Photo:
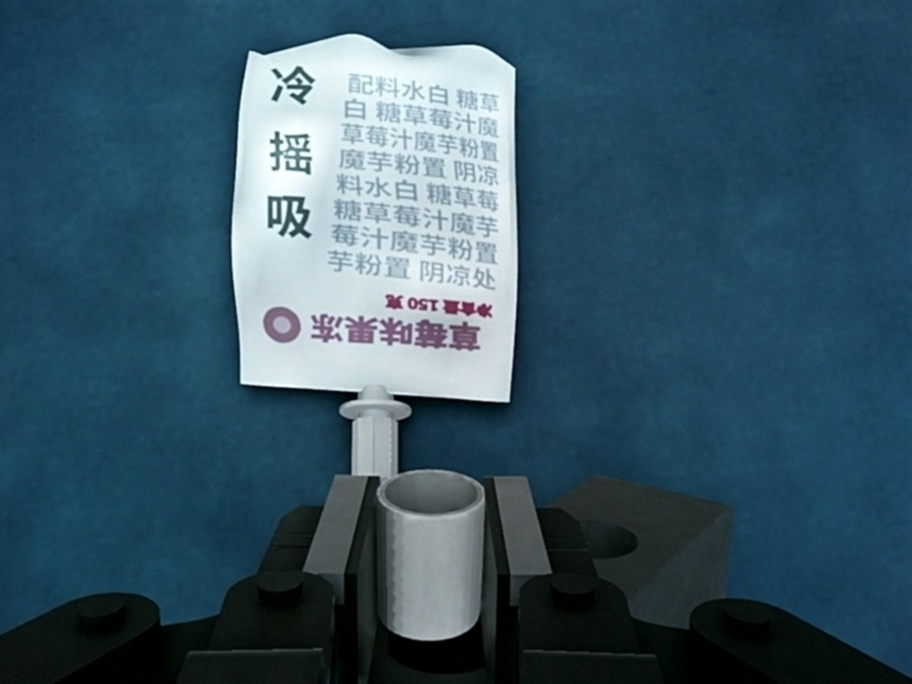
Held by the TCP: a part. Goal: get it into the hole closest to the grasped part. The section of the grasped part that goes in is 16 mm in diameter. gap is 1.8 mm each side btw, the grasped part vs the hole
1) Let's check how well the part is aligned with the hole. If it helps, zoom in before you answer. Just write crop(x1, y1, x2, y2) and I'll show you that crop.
crop(260, 404, 540, 684)
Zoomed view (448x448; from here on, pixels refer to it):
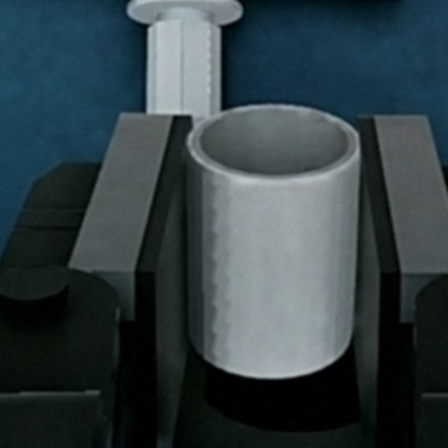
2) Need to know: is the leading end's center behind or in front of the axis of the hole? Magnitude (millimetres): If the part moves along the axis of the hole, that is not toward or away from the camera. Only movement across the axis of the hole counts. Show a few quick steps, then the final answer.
Leading end at (270, 333), hole at (295, 381)
Gap along the axis ≈ 9.6 mm
Pushed straight in, it lands at (268, 424)
Its miss has a component of 43.3 px toward the viewer
Scale that way ≈ 5.16 px/mm
Offset = 43.3 / 5.16 = 8.4 mm
Answer: 8.4 mm in front
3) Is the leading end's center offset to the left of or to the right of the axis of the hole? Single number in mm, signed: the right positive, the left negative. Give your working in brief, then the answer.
Leading end at (270, 333), hole at (295, 381)
Gap along the axis ≈ 9.6 mm
Pushed straight in, it lands at (268, 424)
Its miss has a component of 26.1 px to the left
Scale that way ≈ 10.02 px/mm
Offset = 26.1 / 10.02 = 2.6 mm
Answer: -2.6
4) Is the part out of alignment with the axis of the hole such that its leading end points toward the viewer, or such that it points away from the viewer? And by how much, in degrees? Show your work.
If it were straight, the part would be seen about 63° from end-on
It's seen about 57° from end-on
Its tail end leans 63 - 57 = 6° toward the viewer, so its leading end points away from the viewer
Answer: 6 degrees away
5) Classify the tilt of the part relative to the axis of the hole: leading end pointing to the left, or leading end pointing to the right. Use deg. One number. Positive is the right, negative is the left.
0
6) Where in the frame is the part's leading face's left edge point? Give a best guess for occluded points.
(188, 331)
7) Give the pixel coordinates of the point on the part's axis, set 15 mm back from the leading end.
(273, 193)
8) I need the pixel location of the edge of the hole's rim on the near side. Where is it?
(295, 432)
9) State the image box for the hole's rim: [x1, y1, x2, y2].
[199, 335, 391, 432]
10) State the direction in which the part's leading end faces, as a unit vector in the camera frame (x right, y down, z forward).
[-0.03, 0.95, 0.30]
